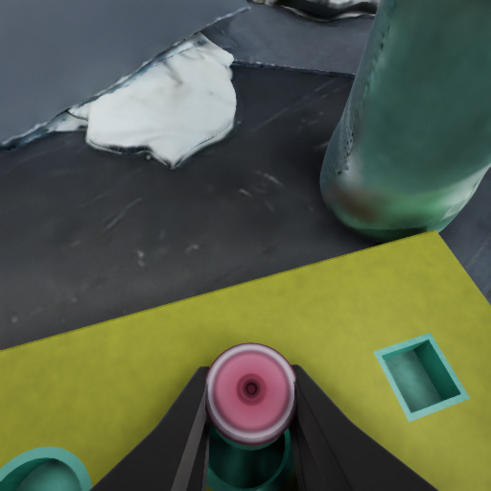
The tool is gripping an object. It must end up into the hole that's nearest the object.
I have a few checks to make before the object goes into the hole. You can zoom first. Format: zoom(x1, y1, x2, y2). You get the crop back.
zoom(60, 210, 330, 480)
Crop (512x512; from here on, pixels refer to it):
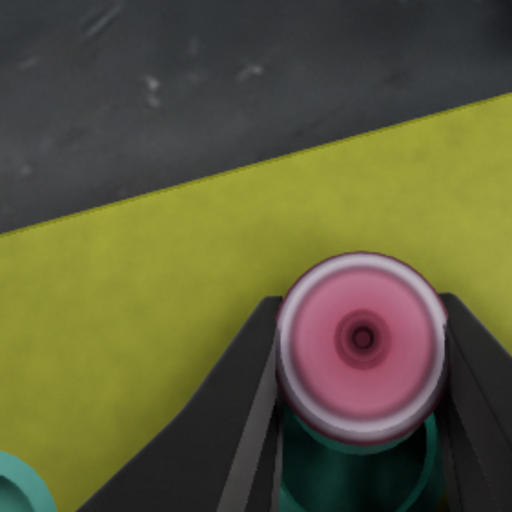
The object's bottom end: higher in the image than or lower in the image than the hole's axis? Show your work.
Bottom at [359, 364], hole at [352, 430]
Gap along the axis ≈ 2.4 mm
Pushed straight in, it lands at [359, 366]
Its miss has a component of 64.0 px toward the top of the picture
Scale that way ≈ 6.84 px/mm
Offset = 64.0 / 6.84 = 9.4 mm
So: Higher
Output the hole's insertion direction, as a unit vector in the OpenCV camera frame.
[-0.02, 0.53, 0.85]
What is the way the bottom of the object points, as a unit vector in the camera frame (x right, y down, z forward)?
[-0.01, 0.55, 0.84]
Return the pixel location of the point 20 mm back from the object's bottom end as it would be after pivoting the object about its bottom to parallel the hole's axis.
[364, 342]
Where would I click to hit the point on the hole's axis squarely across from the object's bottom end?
[353, 429]
